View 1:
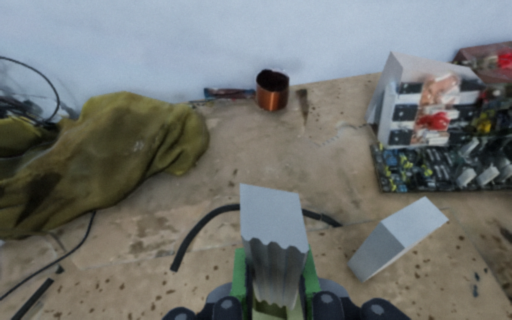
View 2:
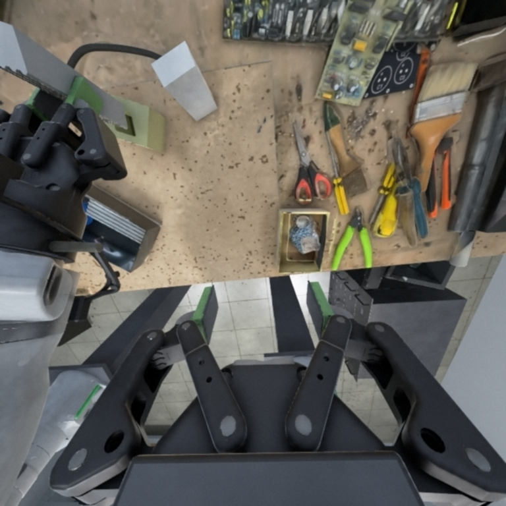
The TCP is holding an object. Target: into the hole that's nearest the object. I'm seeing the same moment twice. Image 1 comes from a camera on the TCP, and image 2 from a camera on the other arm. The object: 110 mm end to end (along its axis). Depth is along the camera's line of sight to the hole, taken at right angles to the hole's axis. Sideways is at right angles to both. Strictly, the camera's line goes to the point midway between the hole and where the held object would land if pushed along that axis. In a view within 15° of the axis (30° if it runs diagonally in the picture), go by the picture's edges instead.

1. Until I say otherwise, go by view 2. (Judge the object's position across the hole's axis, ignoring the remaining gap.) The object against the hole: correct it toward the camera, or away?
away
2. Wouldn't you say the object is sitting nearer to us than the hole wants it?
Yes
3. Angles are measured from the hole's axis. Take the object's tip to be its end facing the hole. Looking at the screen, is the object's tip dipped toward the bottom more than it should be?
Yes
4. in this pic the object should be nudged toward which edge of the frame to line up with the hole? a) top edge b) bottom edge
b
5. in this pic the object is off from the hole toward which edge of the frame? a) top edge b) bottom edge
a
